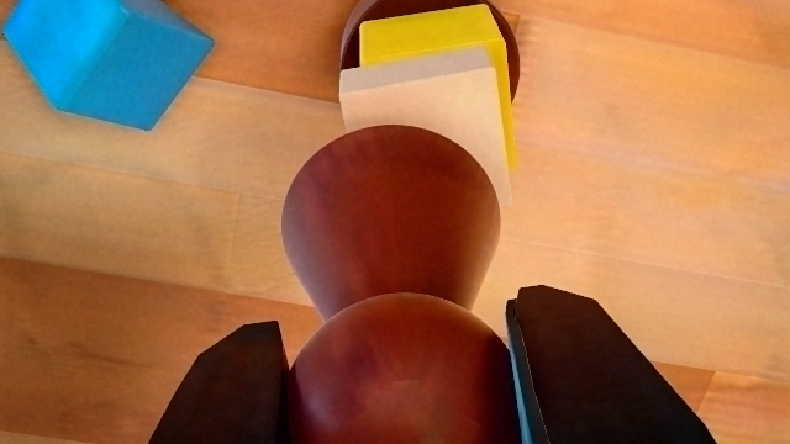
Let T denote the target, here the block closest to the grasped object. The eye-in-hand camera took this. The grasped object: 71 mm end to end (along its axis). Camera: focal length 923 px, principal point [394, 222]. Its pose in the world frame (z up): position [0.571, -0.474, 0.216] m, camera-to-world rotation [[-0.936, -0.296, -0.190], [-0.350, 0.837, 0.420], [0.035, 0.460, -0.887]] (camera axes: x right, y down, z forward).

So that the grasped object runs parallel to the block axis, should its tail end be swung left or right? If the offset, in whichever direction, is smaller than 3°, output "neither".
neither
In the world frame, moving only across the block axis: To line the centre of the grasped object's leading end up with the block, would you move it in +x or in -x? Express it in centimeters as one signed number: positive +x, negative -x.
-0.33
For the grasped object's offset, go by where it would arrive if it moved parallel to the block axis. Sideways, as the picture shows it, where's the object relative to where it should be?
Too far left
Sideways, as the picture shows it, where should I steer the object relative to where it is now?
Further right
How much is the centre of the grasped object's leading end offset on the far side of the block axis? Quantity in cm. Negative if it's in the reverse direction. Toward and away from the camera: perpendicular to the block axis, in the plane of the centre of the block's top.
0.93
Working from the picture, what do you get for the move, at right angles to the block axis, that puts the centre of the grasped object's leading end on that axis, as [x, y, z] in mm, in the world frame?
[-3.3, -12.1, 0.0]
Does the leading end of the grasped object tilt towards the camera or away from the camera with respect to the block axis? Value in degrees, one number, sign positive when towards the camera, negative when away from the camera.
-1
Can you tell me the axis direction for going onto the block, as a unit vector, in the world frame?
[0.00, 0.00, -1.00]
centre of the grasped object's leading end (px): [391, 224]
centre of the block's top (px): [429, 153]
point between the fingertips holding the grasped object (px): [407, 378]
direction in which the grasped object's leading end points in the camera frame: [-0.04, -0.44, 0.89]
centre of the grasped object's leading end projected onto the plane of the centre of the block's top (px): [389, 203]
